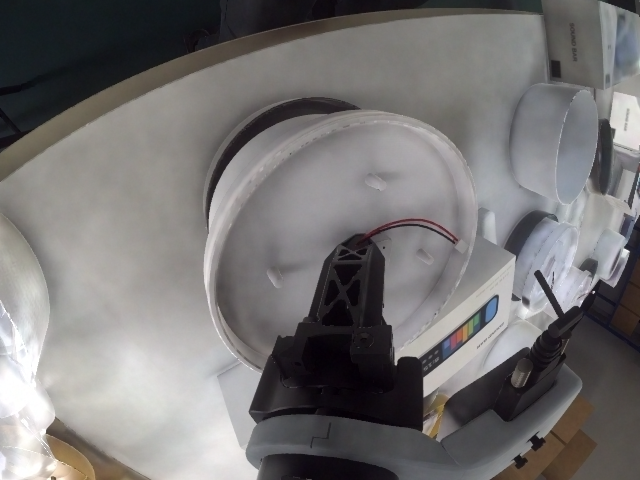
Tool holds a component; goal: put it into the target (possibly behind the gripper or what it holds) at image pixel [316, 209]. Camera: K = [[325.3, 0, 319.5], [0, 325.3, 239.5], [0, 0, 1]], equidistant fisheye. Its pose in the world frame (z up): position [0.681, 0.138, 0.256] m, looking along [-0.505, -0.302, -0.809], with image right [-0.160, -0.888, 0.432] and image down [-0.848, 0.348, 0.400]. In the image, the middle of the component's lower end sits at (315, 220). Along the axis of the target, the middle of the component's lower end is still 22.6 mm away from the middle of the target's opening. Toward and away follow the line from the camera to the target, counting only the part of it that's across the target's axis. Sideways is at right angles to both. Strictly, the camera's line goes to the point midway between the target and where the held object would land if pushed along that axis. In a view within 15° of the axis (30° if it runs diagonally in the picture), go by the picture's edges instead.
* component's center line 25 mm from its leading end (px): (329, 235)
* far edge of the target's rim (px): (375, 257)
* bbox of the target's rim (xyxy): [208, 100, 401, 299]
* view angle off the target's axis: 32°
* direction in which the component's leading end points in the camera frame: [-0.40, -0.44, 0.81]
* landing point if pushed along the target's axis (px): (302, 210)
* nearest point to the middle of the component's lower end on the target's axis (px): (329, 218)
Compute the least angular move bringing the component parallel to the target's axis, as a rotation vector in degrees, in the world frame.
[2, 2, 0]
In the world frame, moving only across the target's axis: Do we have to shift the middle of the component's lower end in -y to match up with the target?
yes
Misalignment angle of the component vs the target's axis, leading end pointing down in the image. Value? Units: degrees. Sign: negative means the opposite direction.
-3
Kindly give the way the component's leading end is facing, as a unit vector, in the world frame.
[0.03, -0.04, -1.00]
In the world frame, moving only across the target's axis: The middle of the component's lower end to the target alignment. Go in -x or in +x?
-x
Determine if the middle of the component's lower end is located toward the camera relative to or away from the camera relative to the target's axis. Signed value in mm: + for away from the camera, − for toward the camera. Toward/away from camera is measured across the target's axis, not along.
-9.1
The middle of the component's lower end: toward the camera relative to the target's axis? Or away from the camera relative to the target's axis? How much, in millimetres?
toward, 9.1 mm
